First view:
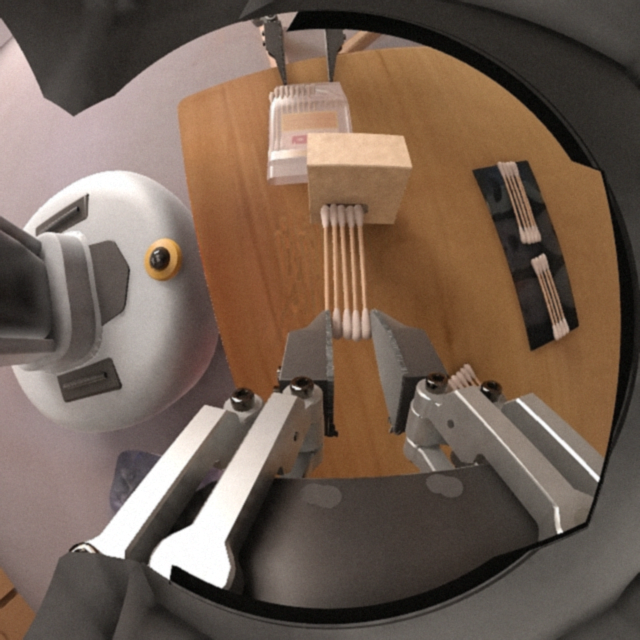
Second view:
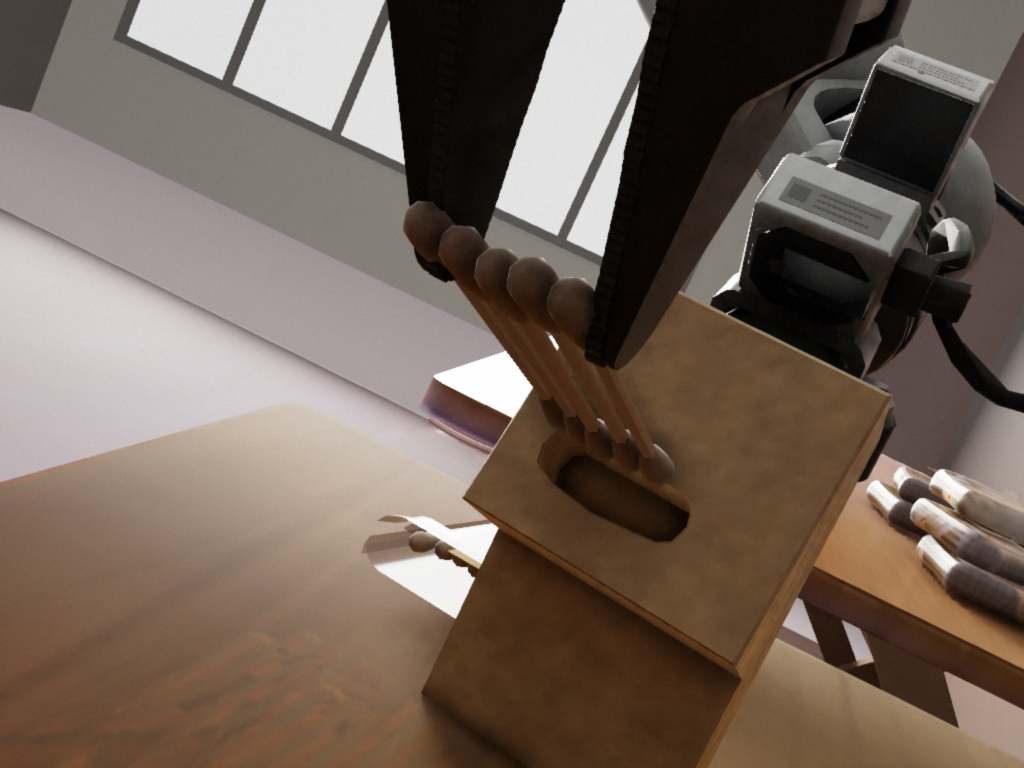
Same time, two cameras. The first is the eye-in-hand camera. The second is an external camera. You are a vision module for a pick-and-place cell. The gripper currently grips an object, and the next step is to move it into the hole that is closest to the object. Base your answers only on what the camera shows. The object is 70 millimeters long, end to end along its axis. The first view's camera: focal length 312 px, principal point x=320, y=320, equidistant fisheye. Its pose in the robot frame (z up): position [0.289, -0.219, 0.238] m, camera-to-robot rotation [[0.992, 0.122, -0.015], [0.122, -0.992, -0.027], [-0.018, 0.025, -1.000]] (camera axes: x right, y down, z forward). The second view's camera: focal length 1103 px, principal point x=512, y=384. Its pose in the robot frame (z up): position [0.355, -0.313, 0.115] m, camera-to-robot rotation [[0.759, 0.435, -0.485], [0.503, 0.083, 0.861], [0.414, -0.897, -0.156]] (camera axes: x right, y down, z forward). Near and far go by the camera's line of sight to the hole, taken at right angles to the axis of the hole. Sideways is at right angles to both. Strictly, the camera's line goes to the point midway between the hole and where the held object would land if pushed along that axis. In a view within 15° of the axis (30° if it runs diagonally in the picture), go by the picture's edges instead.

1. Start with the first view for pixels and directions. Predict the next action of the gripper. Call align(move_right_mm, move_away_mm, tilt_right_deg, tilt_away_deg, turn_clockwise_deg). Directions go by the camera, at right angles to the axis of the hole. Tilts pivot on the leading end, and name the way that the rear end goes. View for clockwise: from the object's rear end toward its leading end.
align(1.9, 5.0, 1, -1, 0)
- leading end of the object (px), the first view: x=342, y=205
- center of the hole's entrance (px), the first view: x=346, y=209
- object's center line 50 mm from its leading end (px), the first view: x=346, y=296
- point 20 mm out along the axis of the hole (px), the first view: x=348, y=241
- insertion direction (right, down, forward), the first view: [-0.01, -0.95, 0.31]
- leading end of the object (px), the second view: x=612, y=450
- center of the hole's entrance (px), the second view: x=610, y=487
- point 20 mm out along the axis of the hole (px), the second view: x=588, y=452
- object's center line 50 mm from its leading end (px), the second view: x=537, y=331
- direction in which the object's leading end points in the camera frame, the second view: [0.24, 0.31, 0.92]
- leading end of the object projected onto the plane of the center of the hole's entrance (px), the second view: x=613, y=452
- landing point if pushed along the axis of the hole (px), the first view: x=342, y=203
